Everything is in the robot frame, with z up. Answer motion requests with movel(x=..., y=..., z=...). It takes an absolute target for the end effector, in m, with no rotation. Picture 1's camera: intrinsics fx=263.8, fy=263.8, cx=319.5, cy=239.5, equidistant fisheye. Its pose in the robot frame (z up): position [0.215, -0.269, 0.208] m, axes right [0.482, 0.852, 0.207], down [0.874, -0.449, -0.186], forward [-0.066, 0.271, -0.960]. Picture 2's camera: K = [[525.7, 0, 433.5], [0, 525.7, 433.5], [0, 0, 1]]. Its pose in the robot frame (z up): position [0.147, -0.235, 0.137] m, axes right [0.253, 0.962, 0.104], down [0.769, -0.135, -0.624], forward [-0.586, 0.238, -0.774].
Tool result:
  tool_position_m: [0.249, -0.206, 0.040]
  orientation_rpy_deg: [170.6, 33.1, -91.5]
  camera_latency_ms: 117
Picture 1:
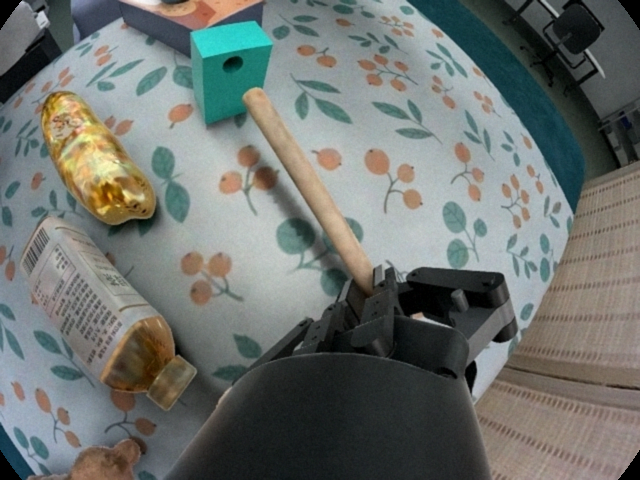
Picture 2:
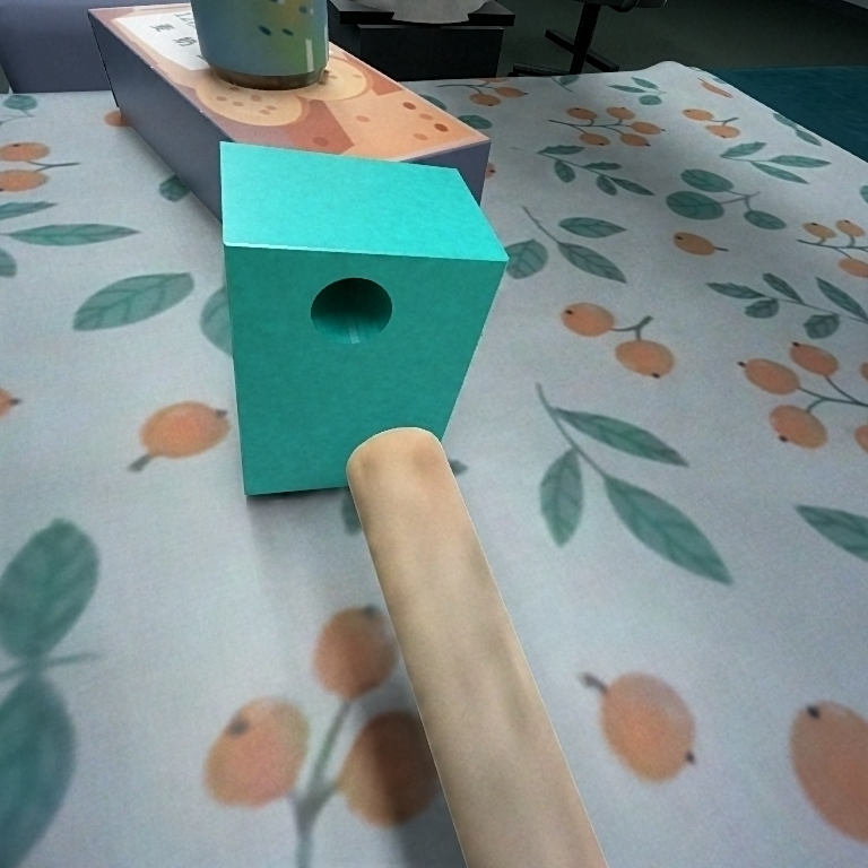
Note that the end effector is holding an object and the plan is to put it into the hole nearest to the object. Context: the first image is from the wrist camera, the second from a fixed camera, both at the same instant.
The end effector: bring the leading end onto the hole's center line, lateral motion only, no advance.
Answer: movel(x=0.249, y=-0.206, z=0.038)
